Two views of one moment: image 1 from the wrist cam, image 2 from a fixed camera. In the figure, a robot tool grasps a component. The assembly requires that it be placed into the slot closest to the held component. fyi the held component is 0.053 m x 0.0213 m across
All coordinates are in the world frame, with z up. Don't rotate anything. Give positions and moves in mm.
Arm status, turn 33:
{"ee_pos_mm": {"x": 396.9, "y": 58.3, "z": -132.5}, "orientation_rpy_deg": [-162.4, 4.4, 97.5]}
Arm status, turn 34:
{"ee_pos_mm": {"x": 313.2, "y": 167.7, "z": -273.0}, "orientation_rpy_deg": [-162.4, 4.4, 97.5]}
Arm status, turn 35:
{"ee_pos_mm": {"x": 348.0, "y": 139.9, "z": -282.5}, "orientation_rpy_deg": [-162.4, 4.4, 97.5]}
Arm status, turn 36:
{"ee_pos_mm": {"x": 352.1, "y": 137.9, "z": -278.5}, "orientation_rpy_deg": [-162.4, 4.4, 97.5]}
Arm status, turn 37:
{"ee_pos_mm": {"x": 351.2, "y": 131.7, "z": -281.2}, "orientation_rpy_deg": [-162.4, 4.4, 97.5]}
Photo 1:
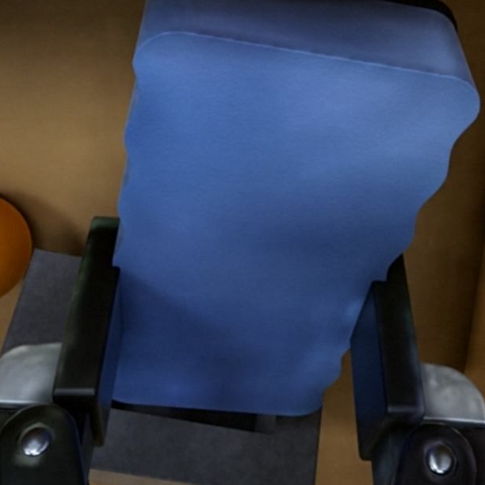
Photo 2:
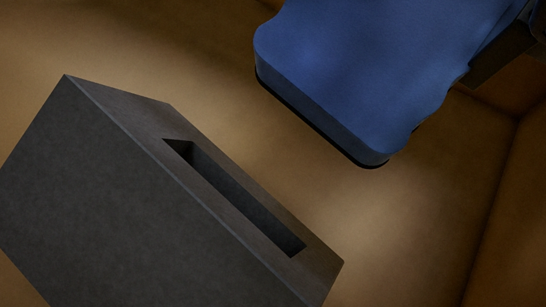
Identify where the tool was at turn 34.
{"x": 313.2, "y": 167.7, "z": -273.0}

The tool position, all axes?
{"x": 351.2, "y": 131.7, "z": -281.2}
